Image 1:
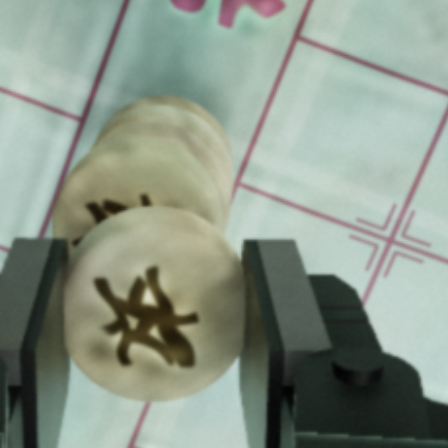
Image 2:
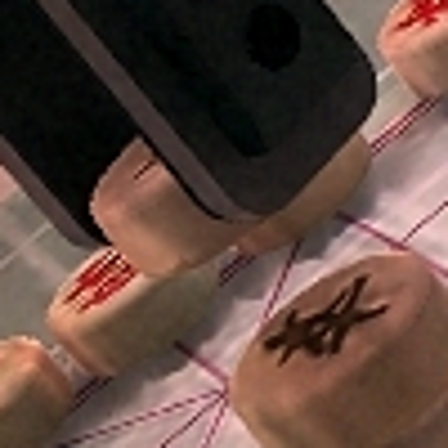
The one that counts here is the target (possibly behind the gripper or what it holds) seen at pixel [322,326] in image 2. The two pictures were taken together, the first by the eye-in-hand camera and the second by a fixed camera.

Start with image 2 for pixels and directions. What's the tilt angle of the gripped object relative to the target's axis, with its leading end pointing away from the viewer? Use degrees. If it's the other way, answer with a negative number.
-5
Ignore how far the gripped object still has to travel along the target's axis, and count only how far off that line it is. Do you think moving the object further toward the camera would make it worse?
No
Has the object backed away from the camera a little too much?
Yes
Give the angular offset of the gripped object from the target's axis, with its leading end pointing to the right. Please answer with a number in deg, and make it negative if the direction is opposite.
2
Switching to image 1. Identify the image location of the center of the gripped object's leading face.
[155, 289]
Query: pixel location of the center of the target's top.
[134, 231]
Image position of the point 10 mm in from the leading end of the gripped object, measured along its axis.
[154, 319]
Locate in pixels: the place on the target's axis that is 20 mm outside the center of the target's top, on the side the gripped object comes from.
[116, 281]
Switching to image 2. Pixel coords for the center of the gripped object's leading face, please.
[240, 204]
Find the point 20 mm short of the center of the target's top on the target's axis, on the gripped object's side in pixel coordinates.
[209, 180]
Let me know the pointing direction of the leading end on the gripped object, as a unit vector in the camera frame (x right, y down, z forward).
[0.60, 0.75, 0.28]
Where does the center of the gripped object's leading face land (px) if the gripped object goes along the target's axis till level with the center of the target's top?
[317, 304]
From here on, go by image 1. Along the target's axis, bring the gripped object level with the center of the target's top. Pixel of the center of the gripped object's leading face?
[164, 254]
